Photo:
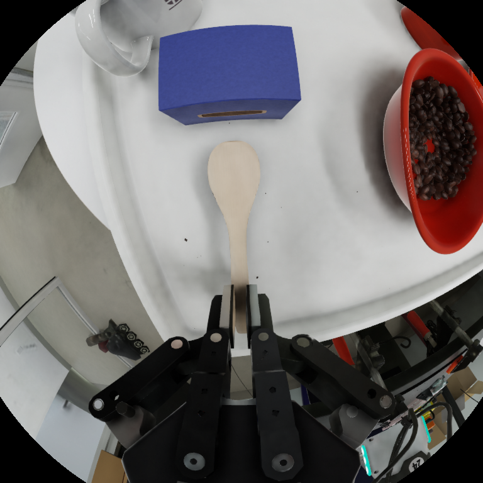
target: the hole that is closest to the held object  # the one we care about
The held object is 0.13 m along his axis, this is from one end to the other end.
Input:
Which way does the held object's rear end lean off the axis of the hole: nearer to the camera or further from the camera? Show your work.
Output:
Leading end at (232, 140)
50 mm back along its center line: (237, 226)
If it were straight, that would be at (237, 223)
The difference has a component of 3.3 px nearer to the camera
At about 0.52 px/mm, that's 3.3 / 0.52 = 6.3 mm
Its rear end leans asin(6.3 / 50) = 7° that way, so its leading end points further from the camera
So: Nearer
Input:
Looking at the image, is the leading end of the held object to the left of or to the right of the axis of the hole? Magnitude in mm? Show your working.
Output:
Leading end at (232, 140), hole at (232, 113)
Gap along the axis ≈ 17.7 mm
Pushed straight in, it lands at (230, 111)
Its miss has a component of 1.2 px to the left
Scale that way ≈ 1.74 px/mm
Offset = 1.2 / 1.74 = 0.7 mm
So: 0.7 mm left
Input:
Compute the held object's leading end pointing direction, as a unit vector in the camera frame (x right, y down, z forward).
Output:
[-0.05, -0.96, -0.27]
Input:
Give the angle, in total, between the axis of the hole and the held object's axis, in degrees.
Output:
7
